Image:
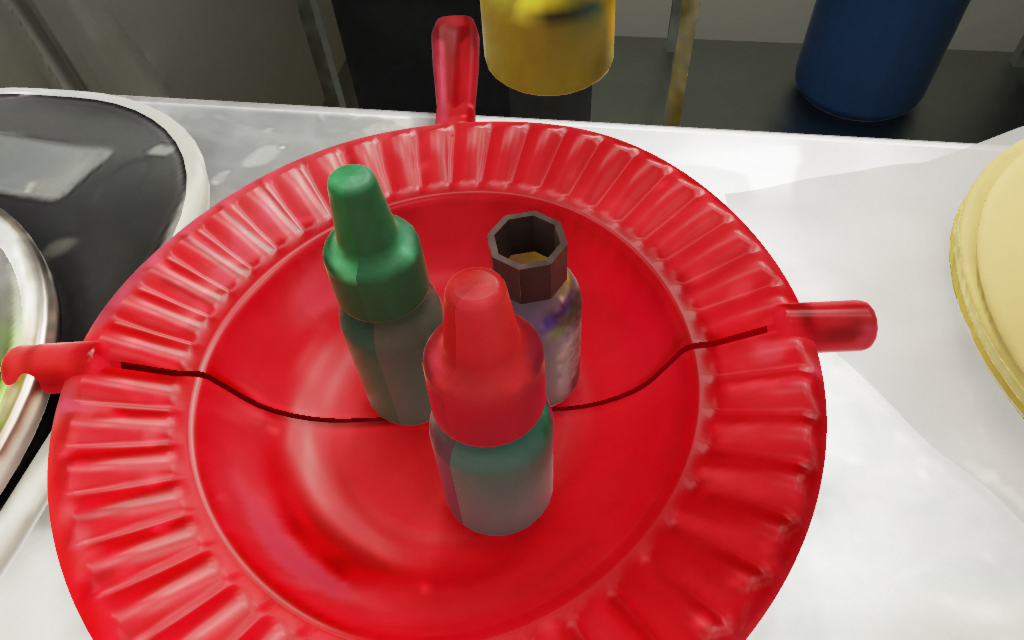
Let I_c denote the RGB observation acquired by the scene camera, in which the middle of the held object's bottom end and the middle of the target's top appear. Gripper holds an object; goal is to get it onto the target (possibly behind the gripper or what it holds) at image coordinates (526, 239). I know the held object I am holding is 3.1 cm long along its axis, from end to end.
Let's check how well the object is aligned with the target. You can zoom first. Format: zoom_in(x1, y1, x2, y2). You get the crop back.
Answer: zoom_in(330, 0, 800, 470)
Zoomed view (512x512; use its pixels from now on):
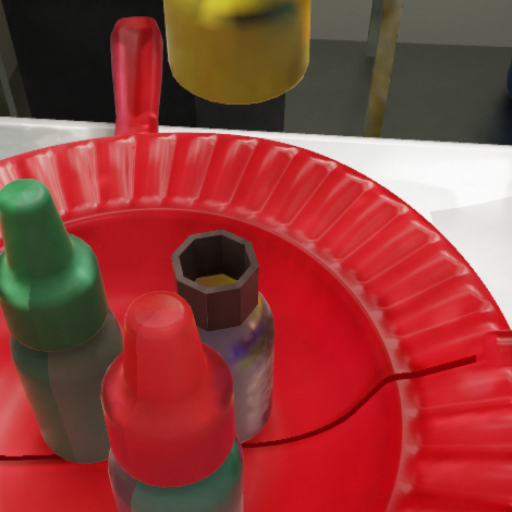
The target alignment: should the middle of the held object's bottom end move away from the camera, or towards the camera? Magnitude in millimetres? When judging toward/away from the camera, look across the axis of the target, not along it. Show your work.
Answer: Lower end at (238, 64), target at (214, 260)
Gap along the axis ≈ 39.1 mm
Pushed straight on, it lands at (239, 249)
Its miss has a component of 9.7 px away from the camera
Scale that way ≈ 3.85 px/mm
Offset = 9.7 / 3.85 = 2.5 mm
Answer: Towards, 2.5 mm
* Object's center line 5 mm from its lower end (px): (238, 33)
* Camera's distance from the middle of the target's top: 14.5 cm
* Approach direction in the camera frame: [0.05, 0.60, 0.80]
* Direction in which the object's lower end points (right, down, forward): [0.05, 0.60, 0.80]
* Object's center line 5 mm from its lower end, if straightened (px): (238, 33)
